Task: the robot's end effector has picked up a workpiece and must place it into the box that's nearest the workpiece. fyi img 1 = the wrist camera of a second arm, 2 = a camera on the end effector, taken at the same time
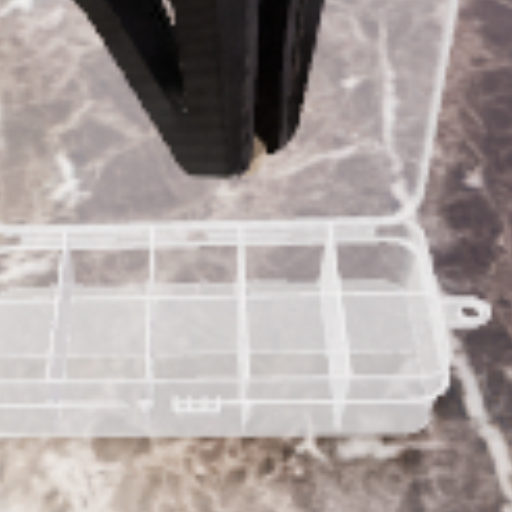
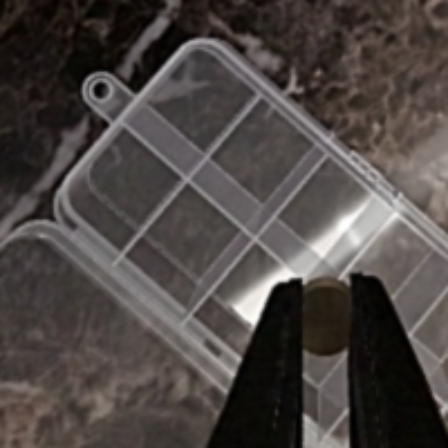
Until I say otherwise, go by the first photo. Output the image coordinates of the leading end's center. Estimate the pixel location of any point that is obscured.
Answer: [233, 167]

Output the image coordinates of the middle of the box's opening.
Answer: [197, 336]

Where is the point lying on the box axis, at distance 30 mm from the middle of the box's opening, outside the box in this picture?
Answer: [198, 229]

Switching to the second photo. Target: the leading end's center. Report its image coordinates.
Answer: [325, 304]

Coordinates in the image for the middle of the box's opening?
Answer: [325, 225]

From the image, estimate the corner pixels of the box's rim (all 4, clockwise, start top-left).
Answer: [328, 155], [393, 212], [322, 296], [256, 238]

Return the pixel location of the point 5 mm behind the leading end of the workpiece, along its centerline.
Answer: [325, 324]

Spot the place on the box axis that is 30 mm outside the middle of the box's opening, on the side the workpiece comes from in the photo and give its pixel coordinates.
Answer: [326, 294]

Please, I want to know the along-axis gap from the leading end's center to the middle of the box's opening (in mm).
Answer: 48.4 mm

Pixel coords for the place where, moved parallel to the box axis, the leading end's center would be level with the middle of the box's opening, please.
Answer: [324, 189]

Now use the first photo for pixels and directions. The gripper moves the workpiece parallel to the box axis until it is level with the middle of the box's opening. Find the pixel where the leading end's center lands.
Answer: [223, 356]

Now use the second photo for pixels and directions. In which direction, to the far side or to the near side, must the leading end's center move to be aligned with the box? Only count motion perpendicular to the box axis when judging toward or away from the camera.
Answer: far side
